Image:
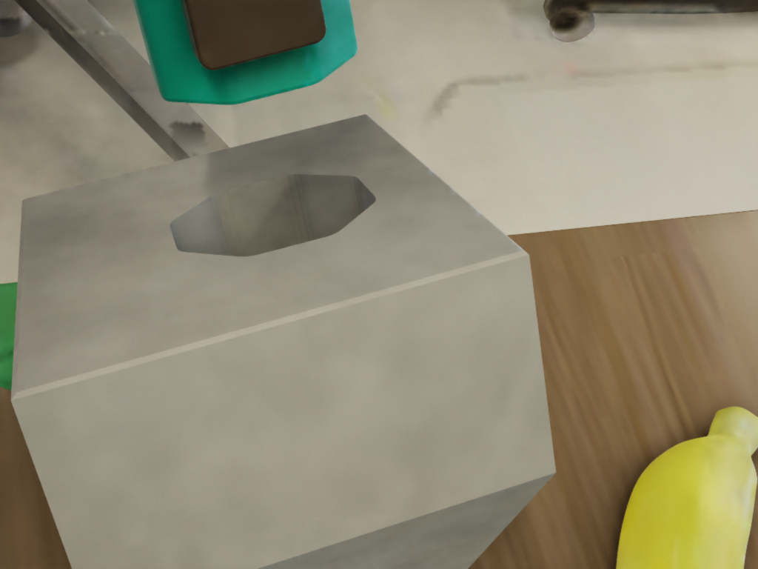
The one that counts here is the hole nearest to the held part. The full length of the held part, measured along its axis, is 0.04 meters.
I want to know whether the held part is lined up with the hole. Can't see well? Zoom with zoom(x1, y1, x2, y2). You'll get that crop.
zoom(100, 0, 470, 370)
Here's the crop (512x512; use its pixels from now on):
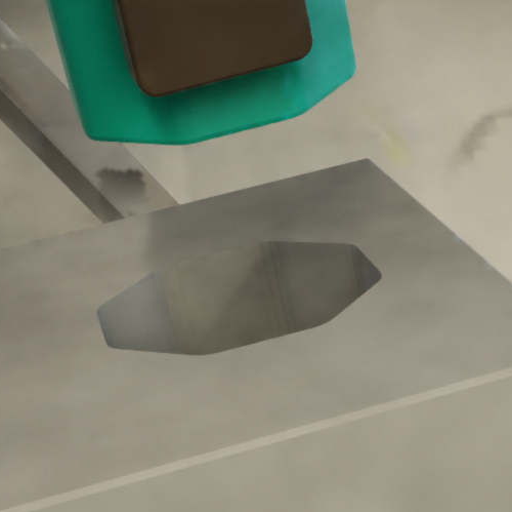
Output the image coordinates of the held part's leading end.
(214, 91)
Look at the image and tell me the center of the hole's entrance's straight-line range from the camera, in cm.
21.9 cm
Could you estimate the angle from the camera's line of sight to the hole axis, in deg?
70
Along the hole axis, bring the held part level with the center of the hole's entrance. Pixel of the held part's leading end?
(257, 287)
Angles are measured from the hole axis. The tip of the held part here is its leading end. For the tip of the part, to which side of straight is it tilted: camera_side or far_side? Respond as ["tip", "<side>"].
["tip", "far_side"]
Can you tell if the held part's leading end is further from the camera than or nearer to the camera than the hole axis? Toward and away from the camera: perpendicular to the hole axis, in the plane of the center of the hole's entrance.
Further
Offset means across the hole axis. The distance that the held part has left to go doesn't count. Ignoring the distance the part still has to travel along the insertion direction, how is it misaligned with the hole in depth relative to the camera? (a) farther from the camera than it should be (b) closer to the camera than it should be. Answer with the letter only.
a
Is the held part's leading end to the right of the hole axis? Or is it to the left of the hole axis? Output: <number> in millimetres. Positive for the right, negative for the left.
3.1
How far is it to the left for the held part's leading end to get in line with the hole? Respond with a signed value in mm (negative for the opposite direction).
3.1
